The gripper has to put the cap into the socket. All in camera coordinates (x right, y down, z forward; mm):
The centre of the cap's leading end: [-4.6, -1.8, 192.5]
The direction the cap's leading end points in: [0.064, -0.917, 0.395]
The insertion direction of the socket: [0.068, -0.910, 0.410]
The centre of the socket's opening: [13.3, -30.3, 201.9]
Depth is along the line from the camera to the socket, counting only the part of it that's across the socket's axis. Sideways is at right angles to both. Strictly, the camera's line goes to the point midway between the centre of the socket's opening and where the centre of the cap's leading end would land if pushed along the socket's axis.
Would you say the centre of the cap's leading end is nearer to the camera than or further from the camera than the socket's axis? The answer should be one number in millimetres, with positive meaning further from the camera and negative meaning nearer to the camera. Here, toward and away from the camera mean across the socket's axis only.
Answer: 3.3

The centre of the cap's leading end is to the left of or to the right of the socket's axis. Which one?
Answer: left

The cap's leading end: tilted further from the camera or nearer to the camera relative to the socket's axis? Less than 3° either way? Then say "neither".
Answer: neither
